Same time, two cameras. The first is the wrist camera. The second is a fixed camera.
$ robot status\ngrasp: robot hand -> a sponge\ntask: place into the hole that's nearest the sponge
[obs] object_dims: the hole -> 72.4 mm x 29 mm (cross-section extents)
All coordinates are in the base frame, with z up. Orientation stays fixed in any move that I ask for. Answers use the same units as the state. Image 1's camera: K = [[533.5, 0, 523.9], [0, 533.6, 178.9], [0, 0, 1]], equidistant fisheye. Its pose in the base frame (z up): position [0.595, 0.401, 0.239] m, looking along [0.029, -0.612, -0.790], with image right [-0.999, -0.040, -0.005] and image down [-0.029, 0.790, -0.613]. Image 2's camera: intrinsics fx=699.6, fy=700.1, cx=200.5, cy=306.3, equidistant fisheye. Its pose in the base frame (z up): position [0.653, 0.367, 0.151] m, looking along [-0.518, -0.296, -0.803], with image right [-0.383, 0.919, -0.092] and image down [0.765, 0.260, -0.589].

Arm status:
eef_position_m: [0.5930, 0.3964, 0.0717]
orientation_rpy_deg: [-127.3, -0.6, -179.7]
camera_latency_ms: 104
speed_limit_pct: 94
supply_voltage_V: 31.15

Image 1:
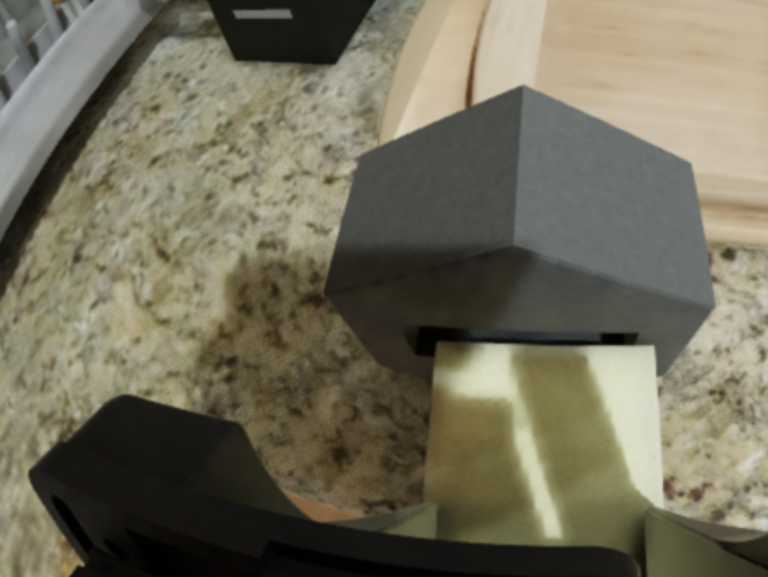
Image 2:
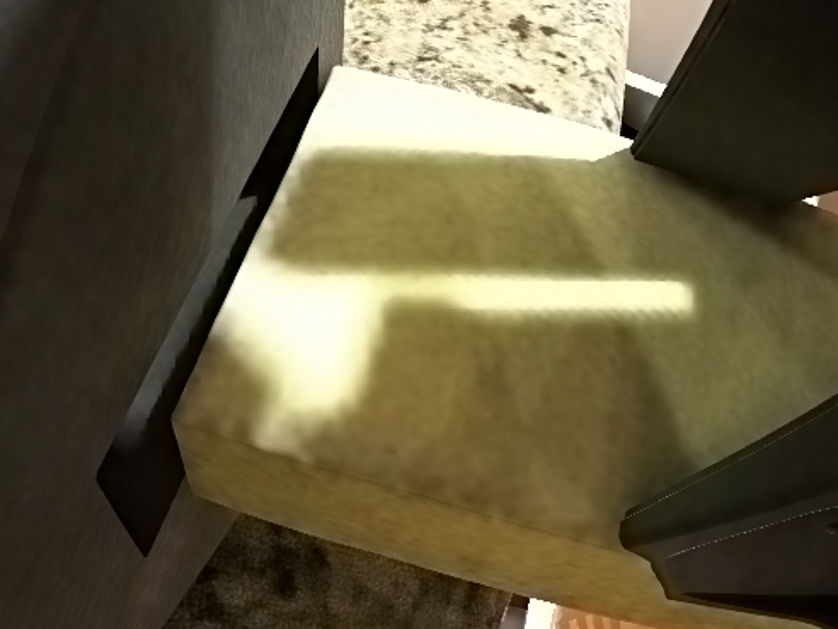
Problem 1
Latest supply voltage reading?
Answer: 31.15 V

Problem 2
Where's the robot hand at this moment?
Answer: [0.5930, 0.3964, 0.0717]
